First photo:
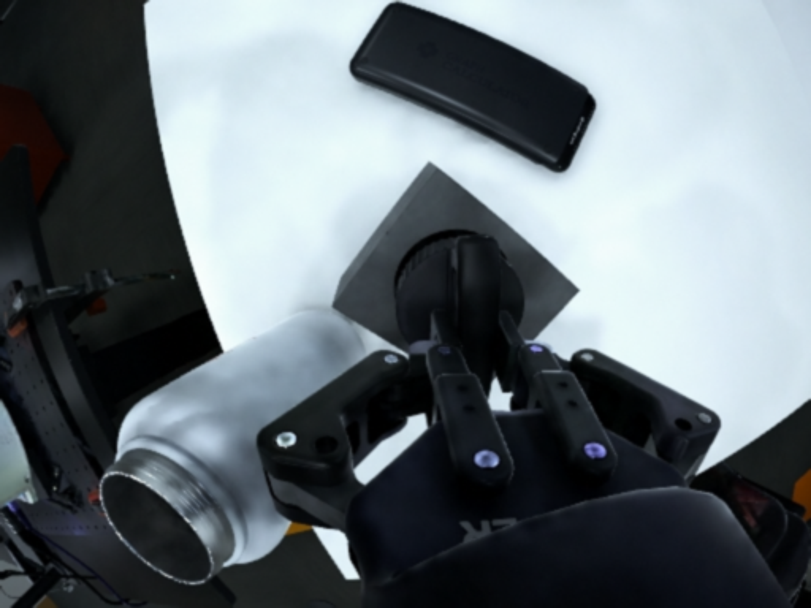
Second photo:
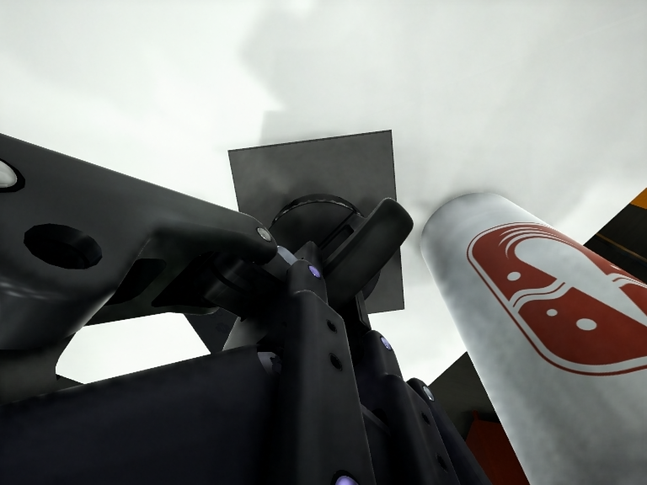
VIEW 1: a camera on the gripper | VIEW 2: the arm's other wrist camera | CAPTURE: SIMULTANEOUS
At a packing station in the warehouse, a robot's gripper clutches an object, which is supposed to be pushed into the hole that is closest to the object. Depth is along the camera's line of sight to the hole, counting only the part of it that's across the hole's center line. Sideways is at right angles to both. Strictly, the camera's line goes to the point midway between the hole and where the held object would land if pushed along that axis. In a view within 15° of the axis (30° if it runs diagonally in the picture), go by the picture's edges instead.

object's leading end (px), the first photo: (456, 294)
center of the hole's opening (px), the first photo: (454, 287)
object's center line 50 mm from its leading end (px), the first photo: (470, 336)
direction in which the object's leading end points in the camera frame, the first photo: [-0.01, -0.41, 0.91]
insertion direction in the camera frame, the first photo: [-0.04, -0.44, 0.90]
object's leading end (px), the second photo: (320, 252)
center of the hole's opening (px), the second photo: (320, 248)
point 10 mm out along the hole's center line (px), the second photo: (320, 251)
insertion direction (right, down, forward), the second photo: [-0.03, -0.19, 0.98]
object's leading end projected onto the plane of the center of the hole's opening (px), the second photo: (319, 249)
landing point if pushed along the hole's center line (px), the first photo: (453, 286)
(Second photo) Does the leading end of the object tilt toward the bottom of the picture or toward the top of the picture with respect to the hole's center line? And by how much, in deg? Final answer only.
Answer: up, 3 deg
